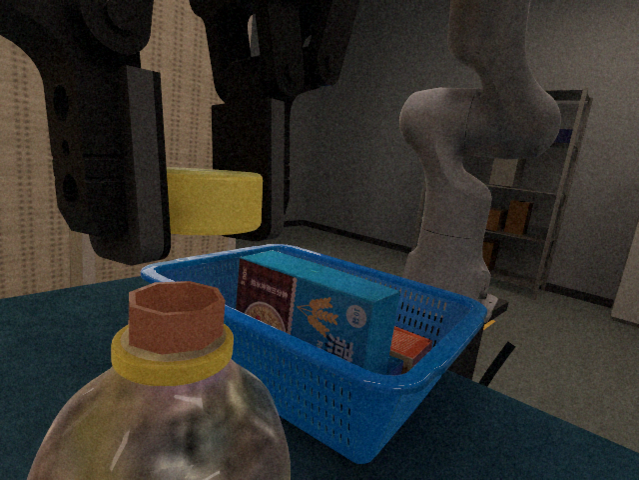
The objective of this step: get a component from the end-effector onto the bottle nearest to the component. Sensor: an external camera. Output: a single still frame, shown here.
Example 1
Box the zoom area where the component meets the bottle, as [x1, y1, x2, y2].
[50, 140, 300, 390]
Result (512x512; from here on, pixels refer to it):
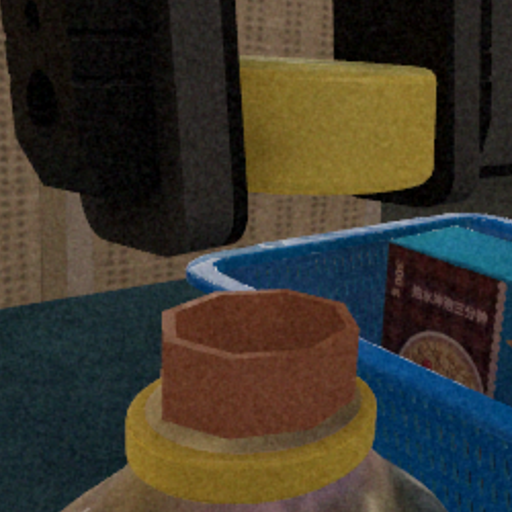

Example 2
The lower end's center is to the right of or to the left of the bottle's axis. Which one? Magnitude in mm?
Right, 5 mm

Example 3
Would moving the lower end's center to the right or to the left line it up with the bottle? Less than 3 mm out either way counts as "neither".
Left

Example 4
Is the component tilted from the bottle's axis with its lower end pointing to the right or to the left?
Right

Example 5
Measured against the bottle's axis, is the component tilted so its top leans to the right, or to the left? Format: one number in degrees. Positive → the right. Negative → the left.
-2.4

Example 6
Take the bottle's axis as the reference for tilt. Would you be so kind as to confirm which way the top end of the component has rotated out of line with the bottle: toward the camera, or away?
Away

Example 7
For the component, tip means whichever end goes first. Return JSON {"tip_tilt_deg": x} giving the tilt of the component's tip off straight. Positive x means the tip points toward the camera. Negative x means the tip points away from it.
{"tip_tilt_deg": 2.4}

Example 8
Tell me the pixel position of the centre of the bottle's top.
[261, 320]

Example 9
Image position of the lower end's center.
[310, 175]

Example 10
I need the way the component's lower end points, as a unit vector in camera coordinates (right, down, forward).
[-0.07, 0.98, 0.18]

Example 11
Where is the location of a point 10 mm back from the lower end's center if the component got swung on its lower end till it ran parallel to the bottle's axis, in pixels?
[315, 93]

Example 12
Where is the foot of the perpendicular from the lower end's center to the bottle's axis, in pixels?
[268, 171]
